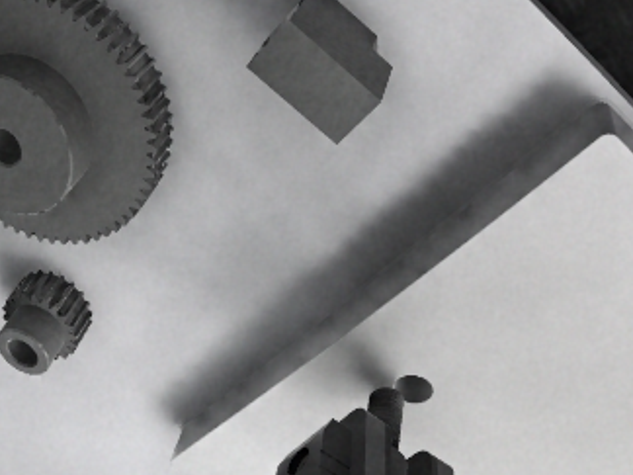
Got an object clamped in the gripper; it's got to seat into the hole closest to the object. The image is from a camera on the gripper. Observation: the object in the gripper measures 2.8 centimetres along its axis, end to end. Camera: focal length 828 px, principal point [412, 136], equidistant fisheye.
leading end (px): [386, 399]
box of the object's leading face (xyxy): [369, 386, 404, 411]
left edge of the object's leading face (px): [369, 396]
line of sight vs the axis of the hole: 45°
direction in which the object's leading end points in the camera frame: [0.07, -0.41, 0.91]
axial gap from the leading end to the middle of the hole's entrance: 3.5 mm
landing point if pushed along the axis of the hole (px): [388, 388]
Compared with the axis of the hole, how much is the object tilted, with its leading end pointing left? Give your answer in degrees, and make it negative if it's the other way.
2
